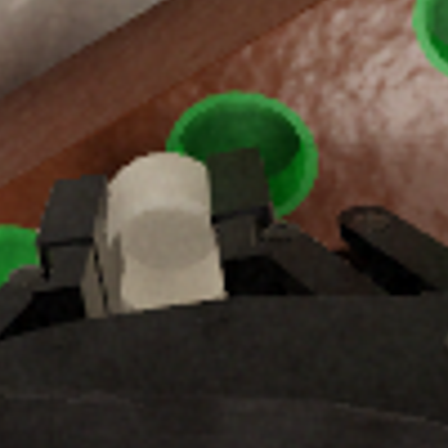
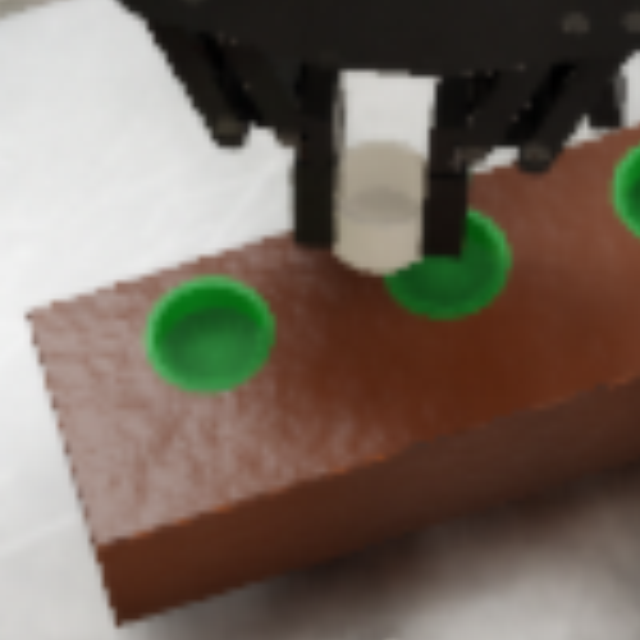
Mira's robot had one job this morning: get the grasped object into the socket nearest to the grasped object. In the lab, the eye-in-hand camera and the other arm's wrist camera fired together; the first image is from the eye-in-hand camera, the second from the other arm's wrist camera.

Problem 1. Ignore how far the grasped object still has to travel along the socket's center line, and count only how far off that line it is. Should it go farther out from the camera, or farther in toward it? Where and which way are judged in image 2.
Farther in toward the camera, 1.6 mm.
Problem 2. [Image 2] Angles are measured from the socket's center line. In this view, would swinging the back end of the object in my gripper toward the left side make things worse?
No
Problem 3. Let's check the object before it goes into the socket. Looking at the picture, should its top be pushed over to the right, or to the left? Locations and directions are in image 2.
Left
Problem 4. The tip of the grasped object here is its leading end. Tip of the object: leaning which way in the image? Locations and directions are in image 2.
Left
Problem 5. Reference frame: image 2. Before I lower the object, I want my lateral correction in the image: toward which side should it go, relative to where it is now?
The right.
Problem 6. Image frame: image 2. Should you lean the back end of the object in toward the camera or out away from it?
toward
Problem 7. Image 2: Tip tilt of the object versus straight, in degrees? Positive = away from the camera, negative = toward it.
-6°
